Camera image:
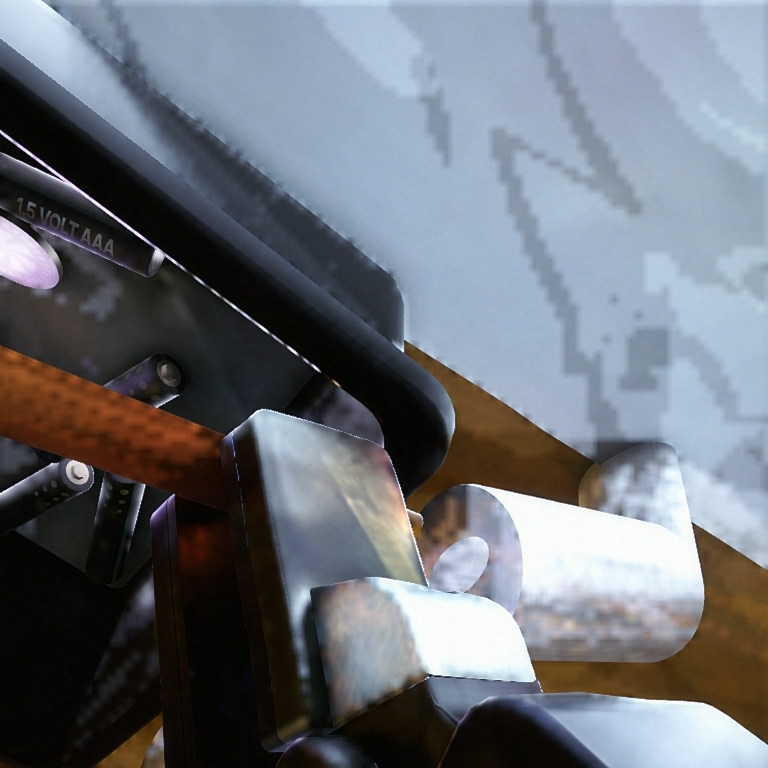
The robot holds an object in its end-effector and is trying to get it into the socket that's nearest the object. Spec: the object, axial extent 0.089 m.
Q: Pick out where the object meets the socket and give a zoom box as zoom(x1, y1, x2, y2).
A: zoom(90, 290, 510, 710)
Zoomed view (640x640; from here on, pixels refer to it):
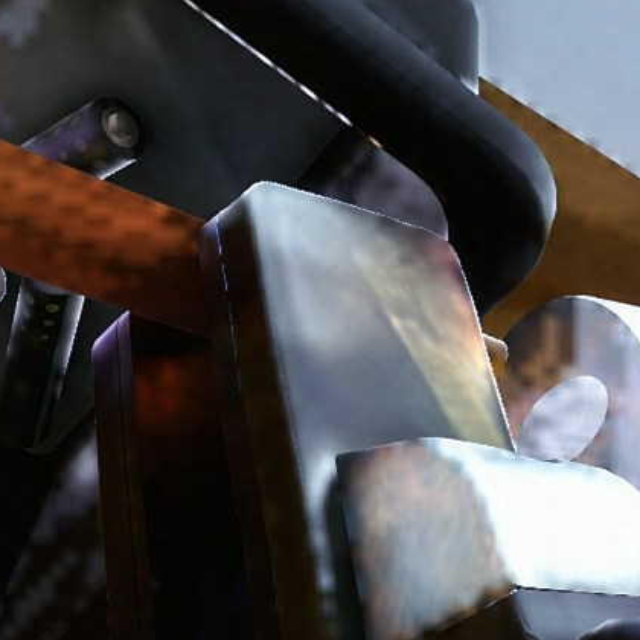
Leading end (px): (472, 379)
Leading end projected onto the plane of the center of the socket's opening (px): (550, 390)
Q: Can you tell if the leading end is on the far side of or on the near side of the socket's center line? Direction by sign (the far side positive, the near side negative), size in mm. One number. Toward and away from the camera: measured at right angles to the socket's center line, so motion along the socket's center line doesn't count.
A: 2.0
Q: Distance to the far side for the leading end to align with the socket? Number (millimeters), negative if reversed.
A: -2.0
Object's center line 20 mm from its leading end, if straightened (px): (301, 354)
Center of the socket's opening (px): (560, 424)
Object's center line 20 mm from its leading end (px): (305, 317)
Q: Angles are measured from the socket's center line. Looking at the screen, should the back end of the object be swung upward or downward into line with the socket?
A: downward
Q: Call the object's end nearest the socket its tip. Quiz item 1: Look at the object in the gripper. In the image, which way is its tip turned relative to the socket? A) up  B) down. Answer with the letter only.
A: B
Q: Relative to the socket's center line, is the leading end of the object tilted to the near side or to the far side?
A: Near side
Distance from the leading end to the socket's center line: 3.8 mm
